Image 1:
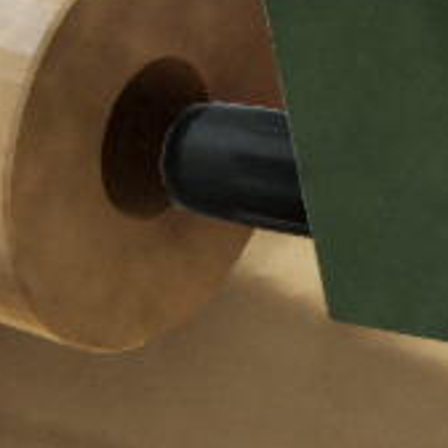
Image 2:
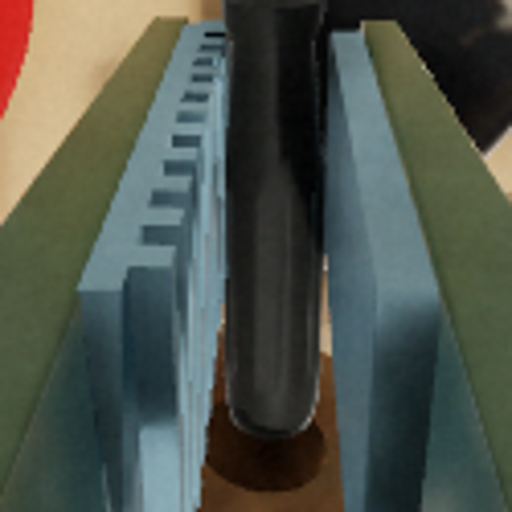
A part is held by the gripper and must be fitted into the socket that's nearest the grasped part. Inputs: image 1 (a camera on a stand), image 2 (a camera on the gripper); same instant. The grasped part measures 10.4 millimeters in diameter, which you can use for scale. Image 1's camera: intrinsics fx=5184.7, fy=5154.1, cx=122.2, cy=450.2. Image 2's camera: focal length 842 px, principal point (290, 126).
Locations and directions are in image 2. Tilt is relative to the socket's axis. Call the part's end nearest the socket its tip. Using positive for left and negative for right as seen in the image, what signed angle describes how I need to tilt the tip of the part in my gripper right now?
10°
